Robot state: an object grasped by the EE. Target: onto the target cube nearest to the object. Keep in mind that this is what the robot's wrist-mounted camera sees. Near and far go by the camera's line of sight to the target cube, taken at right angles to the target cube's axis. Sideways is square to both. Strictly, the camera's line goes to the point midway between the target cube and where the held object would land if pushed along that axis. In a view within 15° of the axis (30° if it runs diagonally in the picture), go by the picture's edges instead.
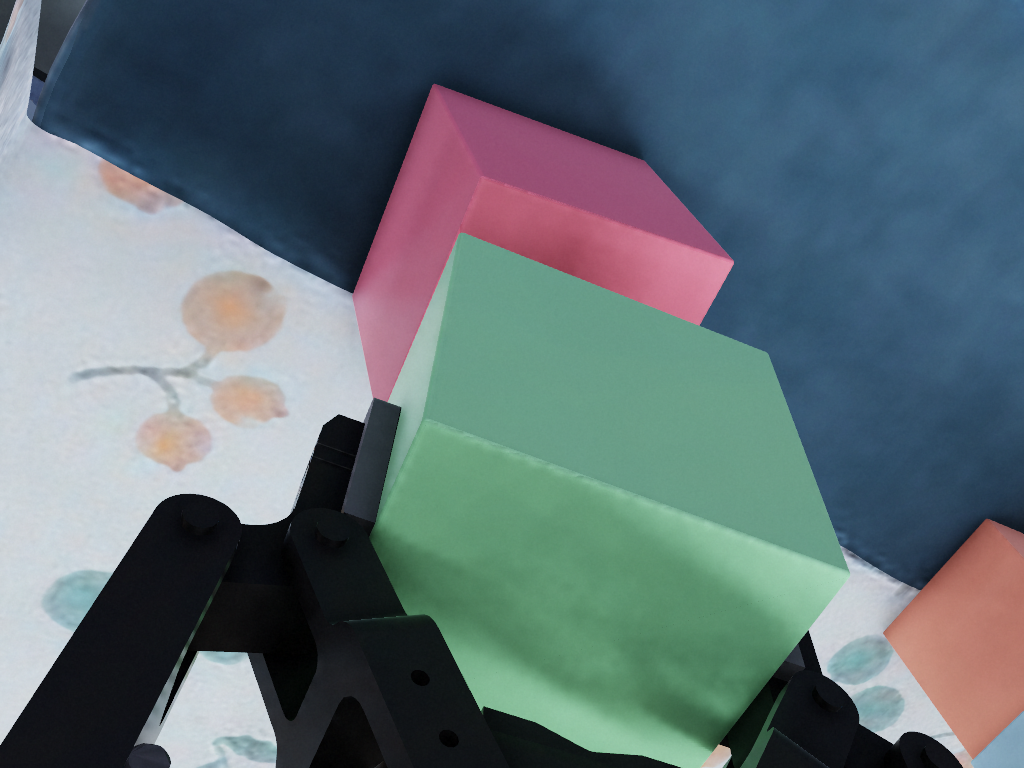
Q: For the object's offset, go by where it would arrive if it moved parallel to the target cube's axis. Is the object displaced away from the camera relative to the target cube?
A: No

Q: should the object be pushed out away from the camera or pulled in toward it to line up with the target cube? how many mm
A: pushed out away from the camera, 4.8 mm

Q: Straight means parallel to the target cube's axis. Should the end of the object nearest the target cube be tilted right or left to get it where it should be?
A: left

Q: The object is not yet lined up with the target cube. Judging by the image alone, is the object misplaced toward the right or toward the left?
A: Toward the left

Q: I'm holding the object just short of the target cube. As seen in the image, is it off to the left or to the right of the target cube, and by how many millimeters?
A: To the left, 9.3 mm

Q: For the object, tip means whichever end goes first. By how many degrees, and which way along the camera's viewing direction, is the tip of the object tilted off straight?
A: 8° away from the camera
